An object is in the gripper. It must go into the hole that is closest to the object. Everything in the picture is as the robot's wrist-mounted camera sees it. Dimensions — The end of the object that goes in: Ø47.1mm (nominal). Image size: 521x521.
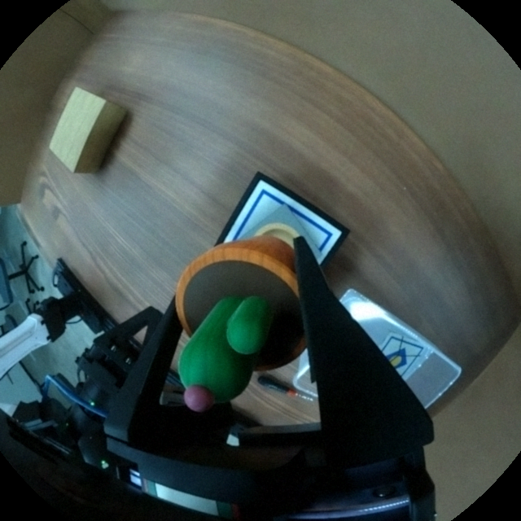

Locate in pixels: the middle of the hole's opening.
[276, 250]
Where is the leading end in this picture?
[265, 270]
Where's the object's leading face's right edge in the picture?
[302, 272]
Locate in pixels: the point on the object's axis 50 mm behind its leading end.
[243, 313]
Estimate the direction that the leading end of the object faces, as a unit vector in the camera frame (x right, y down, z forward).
[0.20, -0.31, 0.93]
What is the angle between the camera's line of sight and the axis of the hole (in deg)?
12°
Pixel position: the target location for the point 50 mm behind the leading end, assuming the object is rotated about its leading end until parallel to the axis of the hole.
[249, 306]
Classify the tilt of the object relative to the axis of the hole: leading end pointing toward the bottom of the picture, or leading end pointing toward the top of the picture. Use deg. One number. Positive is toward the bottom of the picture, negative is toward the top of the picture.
-4
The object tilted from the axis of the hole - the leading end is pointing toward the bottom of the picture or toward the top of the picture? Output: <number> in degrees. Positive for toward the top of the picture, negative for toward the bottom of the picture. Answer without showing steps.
4
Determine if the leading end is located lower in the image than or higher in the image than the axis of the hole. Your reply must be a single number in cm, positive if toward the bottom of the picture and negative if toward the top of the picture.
-1.34
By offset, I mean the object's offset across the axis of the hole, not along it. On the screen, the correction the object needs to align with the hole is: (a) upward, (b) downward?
(b) downward
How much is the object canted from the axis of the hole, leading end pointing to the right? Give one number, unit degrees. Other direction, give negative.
3
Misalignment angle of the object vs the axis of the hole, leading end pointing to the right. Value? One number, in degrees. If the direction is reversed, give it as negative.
3
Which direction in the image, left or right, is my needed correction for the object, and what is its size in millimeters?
Left, 3.1 mm
